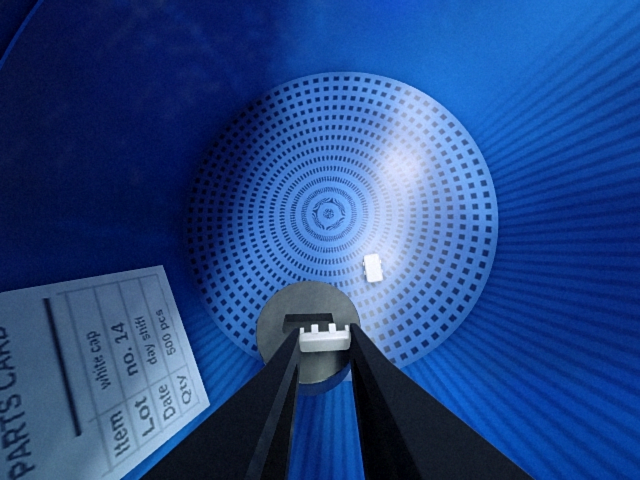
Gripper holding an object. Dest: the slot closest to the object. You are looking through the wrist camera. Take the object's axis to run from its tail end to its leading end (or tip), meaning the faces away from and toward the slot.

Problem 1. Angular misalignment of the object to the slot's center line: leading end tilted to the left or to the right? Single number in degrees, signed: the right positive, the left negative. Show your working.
Leading end at (324, 345)
10 mm back along its center line: (324, 336)
If it were straight, that would be at (324, 336)
The difference has a component of 0.1 px to the left
At about 2.13 px/mm, that's 0.1 / 2.13 = 0.0 mm
Its tail end leans asin(0.0 / 10) = 0° that way
Final answer: 0
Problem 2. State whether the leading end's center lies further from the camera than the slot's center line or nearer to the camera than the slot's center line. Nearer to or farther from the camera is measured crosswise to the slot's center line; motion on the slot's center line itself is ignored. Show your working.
Leading end at (324, 345), slot at (308, 322)
Gap along the axis ≈ 2.7 mm
Pushed straight in, it lands at (324, 347)
Its miss has a component of 25.1 px nearer to the camera
Scale that way ≈ 1.89 px/mm
Offset = 25.1 / 1.89 = 13.3 mm
Final answer: Nearer
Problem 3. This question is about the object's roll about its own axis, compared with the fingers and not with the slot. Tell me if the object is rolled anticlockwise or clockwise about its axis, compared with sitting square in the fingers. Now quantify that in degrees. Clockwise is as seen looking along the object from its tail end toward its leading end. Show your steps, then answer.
Across its leading end, its midline runs from (303, 346) to (346, 343)
Square in the fingers, that would run from (303, 344) to (346, 345)
So it's rolled about 4° anticlockwise
Final answer: 4 degrees anticlockwise
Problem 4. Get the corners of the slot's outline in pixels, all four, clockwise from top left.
(283, 314), (333, 312), (334, 332), (281, 333)
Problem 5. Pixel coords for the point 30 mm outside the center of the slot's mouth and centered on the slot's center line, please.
(305, 292)
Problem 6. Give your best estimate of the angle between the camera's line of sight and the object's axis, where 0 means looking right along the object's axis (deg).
22
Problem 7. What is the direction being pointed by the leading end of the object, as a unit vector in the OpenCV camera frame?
[0.01, 0.73, 0.68]
